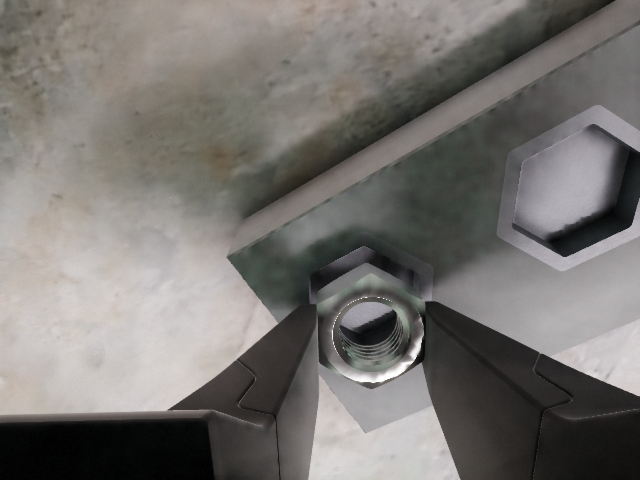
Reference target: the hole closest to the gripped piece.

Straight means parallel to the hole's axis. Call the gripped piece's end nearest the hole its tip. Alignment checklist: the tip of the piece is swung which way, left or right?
left
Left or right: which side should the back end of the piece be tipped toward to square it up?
Left
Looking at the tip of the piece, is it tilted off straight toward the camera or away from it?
Away
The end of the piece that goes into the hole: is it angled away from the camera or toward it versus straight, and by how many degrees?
Away from the camera, 15°
